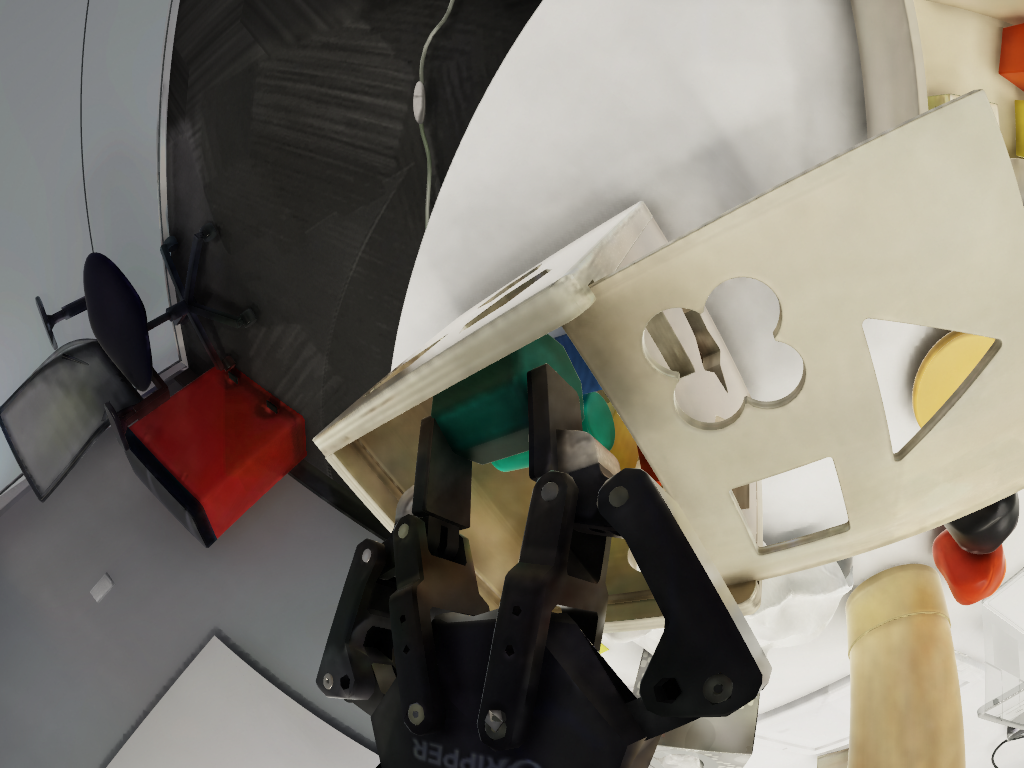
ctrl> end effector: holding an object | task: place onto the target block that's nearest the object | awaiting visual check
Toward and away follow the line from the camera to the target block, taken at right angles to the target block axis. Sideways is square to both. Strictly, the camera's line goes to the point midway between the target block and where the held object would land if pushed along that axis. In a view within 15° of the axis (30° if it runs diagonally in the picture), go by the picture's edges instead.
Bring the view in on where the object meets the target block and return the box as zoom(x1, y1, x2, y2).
zoom(440, 280, 690, 530)
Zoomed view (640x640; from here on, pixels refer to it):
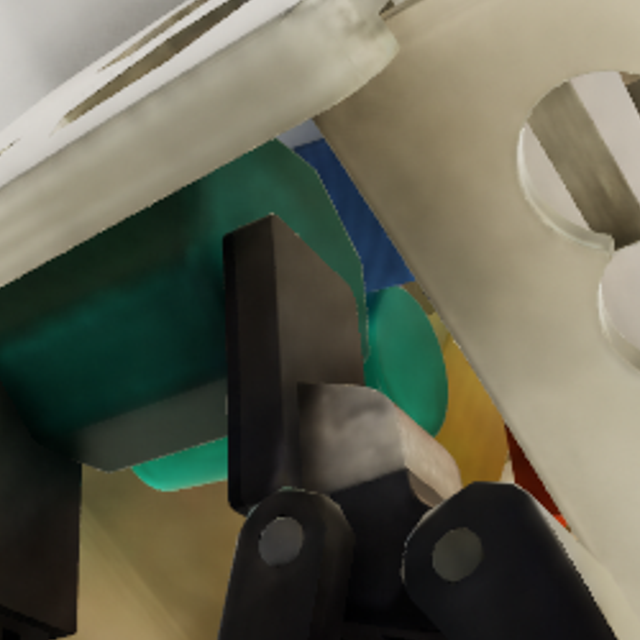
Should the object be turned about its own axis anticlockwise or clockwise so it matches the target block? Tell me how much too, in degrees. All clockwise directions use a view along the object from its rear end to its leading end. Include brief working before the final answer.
Across its leading end, its midline runs from (205, 206) to (261, 315)
Matched to the target block, that would run from (213, 203) to (254, 317)
So it's rolled about 8° anticlockwise
Answer: clockwise, 8 deg
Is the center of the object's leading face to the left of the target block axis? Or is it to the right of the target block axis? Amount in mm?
left, 7.4 mm
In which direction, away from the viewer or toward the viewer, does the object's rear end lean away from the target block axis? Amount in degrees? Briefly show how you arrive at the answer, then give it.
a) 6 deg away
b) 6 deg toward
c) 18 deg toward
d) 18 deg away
Leading end at (233, 261)
30 mm back along its center line: (133, 333)
If it were straight, that would be at (154, 371)
The difference has a component of 15.9 px toward the viewer
At about 5.44 px/mm, that's 15.9 / 5.44 = 2.9 mm
Its rear end leans asin(2.9 / 30) = 6° that way, so its leading end points away from the viewer
Answer: b
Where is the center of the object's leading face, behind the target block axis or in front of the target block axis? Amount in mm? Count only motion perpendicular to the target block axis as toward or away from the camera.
in front, 2.5 mm
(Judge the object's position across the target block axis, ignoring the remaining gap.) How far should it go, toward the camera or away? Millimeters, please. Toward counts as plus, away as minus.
-2.5 mm
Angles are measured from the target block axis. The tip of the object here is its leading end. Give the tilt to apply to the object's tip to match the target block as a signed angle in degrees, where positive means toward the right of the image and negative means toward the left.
-10°
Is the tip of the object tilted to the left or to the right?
The tip is tilted to the right.
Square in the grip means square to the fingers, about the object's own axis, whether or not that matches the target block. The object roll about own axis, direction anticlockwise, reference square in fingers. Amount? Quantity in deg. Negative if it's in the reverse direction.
+1
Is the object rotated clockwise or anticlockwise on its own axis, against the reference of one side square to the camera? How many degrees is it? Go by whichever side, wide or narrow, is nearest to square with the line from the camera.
clockwise, 11 deg
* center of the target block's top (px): (311, 228)
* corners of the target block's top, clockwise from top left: (203, 174), (354, 129), (420, 284), (271, 316)
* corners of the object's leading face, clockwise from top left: (112, 250), (312, 156), (369, 273), (164, 352)
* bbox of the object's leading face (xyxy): [112, 156, 369, 352]
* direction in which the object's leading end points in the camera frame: [0.48, -0.32, 0.82]
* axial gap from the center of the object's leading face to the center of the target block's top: 23.3 mm
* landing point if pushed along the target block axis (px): (282, 194)
